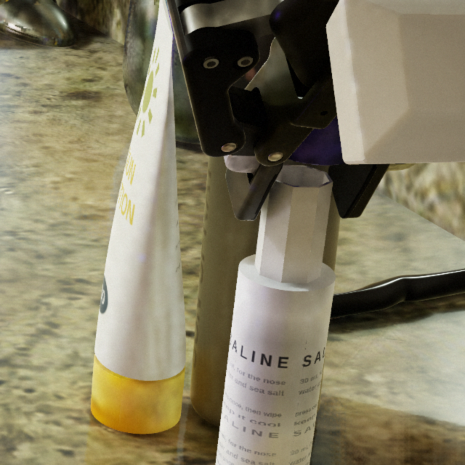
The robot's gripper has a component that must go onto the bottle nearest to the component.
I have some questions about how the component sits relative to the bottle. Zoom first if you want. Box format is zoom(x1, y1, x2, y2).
zoom(230, 70, 390, 230)
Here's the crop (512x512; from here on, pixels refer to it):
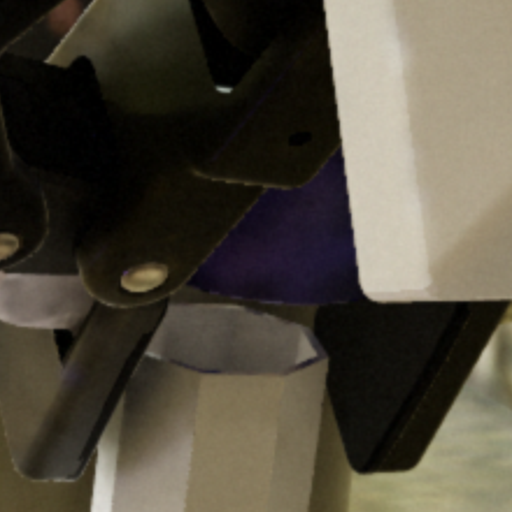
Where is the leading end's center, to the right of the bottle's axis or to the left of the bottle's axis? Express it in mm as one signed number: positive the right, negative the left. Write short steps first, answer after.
Leading end at [249, 239], bottle at [221, 338]
Gap along the axis ≈ 12.2 mm
Pushed straight on, it lands at [235, 344]
Its miss has a component of 15.1 px to the right
Scale that way ≈ 9.2 px/mm
Offset = 15.1 / 9.2 = 1.6 mm
Final answer: 1.6
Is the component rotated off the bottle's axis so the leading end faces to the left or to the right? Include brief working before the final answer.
Leading end at [249, 239]
10 mm back along its center line: [264, 154]
If it were straight, that would be at [260, 151]
The difference has a component of 4.4 px to the right
At about 9.33 px/mm, that's 4.4 / 9.33 = 0.5 mm
Its upper end leans asin(0.5 / 10) = 3° that way, so its leading end points to the left
Final answer: Left
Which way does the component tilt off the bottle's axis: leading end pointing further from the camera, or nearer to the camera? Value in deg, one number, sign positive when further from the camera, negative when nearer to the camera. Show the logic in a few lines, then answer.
If it were straight, the component would be seen about 71° from end-on
It's seen about 68° from end-on
Its upper end leans 71 - 68 = 3° nearer to the camera, so its leading end points further from the camera
Final answer: 3
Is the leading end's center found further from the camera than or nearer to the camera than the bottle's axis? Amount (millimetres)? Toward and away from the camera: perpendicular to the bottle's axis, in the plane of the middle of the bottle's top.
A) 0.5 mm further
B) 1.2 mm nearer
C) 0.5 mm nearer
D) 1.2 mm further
B
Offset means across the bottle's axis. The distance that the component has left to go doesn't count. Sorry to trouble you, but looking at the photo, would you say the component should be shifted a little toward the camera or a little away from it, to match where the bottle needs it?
away
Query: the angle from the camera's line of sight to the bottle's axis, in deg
70
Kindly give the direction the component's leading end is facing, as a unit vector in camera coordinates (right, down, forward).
[-0.15, 0.89, 0.43]
